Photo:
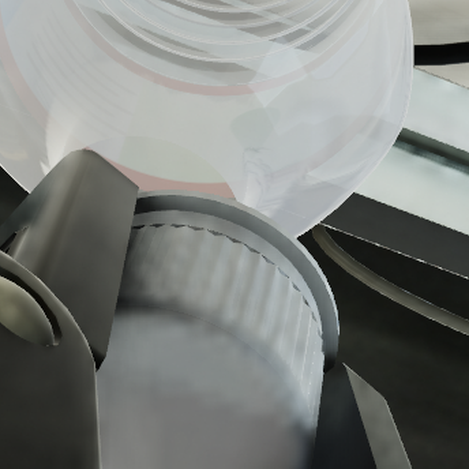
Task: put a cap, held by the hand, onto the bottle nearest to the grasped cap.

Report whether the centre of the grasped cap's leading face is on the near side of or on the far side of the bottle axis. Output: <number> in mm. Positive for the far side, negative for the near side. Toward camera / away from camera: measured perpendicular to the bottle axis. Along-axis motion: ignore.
-4.4
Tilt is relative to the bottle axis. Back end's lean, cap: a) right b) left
b
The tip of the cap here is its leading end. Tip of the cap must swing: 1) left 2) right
1
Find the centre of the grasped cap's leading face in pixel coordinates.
(189, 318)
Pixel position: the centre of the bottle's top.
(155, 171)
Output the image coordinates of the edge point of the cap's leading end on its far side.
(162, 430)
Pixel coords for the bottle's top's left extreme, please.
(57, 150)
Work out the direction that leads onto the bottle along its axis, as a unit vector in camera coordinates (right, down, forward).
[0.09, -0.45, 0.89]
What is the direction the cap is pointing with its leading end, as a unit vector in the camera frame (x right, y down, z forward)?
[0.17, -0.42, 0.89]
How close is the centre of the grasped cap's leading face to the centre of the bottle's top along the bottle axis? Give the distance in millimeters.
32.1 mm
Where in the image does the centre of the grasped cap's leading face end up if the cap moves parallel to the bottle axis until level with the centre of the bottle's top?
(217, 151)
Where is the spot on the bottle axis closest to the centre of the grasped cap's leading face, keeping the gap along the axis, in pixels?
(111, 340)
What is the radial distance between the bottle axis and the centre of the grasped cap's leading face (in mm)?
8.0 mm
